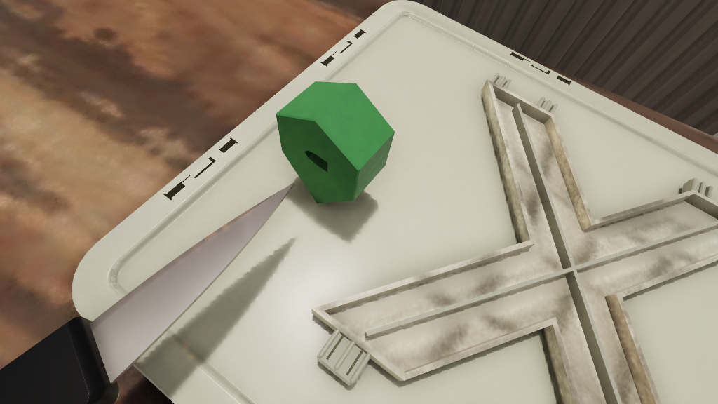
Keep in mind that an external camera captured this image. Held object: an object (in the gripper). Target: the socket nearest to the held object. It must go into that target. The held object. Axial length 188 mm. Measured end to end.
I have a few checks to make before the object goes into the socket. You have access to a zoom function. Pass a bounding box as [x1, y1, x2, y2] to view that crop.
[230, 130, 390, 290]
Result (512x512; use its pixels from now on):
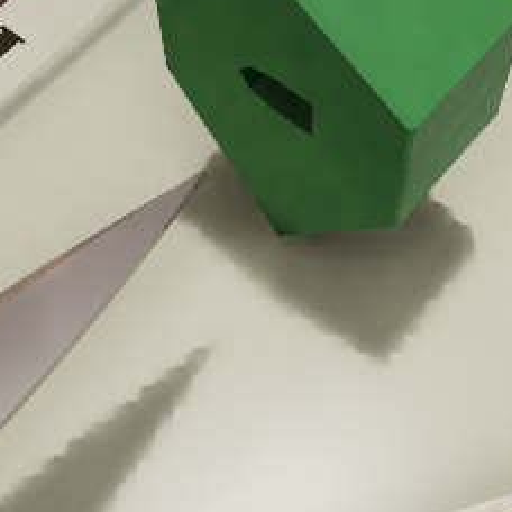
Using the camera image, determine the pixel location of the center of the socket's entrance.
[275, 95]
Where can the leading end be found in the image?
[205, 170]
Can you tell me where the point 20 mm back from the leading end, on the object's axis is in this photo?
[63, 293]
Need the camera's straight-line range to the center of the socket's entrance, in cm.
12.5 cm
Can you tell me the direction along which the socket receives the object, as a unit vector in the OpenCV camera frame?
[0.59, -0.68, 0.43]
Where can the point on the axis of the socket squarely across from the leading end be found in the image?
[203, 164]
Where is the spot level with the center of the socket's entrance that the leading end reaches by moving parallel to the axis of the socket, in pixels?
[277, 101]
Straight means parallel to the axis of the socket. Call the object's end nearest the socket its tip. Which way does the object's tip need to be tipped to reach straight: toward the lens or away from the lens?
Toward the lens, by 3°.
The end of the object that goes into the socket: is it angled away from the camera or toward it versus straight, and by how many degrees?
Away from the camera, 3°
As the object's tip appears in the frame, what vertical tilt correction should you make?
Tip tilted up
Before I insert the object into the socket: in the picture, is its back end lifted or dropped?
Lifted
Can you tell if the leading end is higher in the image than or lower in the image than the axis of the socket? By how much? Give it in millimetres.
Lower, 0.6 mm
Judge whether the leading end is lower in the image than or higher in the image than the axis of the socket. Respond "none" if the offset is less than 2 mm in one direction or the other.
none
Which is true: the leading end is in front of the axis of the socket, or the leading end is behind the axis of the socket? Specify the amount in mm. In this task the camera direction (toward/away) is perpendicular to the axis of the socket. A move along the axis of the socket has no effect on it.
Behind, 0.8 mm
